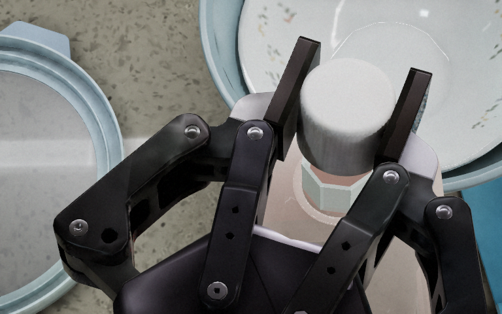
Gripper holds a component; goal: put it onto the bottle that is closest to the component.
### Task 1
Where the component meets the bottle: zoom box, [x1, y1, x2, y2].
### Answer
[250, 40, 430, 220]
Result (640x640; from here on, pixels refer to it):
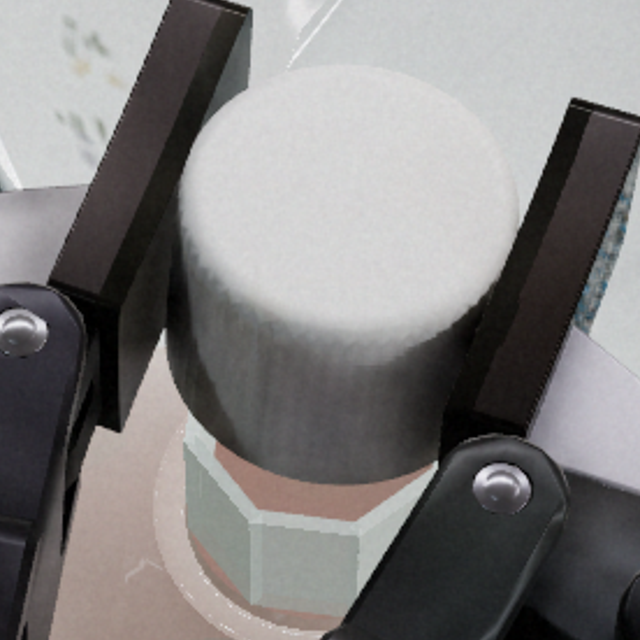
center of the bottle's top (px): (323, 407)
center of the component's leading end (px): (334, 344)
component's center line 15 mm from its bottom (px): (344, 253)
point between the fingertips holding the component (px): (408, 104)
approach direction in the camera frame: [0.06, 0.41, 0.91]
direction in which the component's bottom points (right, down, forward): [0.00, 0.54, 0.84]
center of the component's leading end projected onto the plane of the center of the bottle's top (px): (333, 362)
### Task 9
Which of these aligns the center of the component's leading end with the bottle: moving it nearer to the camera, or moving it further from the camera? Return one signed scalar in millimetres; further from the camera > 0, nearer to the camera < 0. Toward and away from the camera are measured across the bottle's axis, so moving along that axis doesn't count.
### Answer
-4.7
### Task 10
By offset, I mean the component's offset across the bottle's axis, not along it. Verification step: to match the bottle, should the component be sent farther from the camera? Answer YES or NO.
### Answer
NO
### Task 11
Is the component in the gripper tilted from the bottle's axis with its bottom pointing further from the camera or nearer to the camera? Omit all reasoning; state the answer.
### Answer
nearer
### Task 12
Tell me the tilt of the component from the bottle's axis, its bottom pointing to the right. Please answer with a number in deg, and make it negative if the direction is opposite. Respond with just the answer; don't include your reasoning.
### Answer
-2.9
